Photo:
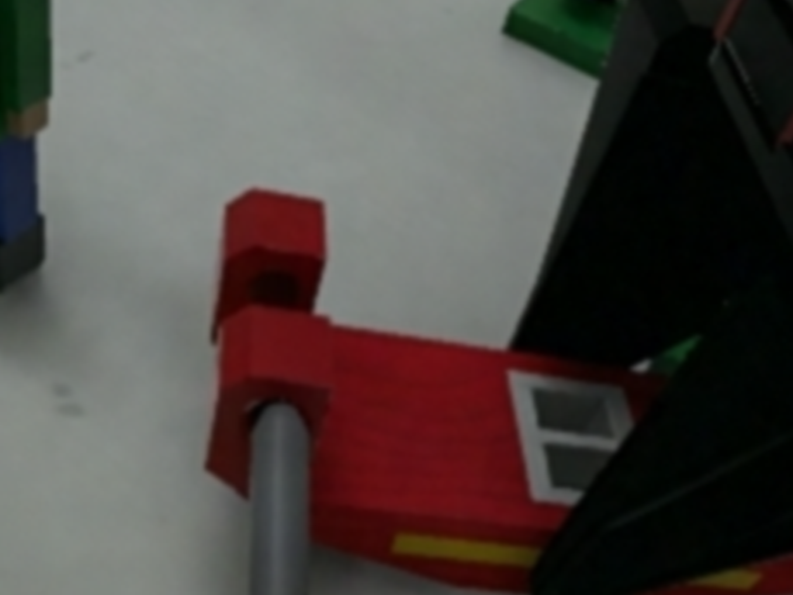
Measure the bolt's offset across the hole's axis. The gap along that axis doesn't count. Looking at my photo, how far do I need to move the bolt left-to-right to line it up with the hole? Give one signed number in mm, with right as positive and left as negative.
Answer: -0.9 mm
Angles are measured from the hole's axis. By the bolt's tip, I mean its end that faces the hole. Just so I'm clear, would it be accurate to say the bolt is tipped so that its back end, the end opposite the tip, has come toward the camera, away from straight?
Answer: No
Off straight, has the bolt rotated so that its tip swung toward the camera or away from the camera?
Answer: Toward the camera
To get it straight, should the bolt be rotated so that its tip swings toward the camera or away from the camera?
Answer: Away from the camera
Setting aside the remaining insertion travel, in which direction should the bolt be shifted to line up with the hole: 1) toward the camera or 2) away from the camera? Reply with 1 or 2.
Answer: 2
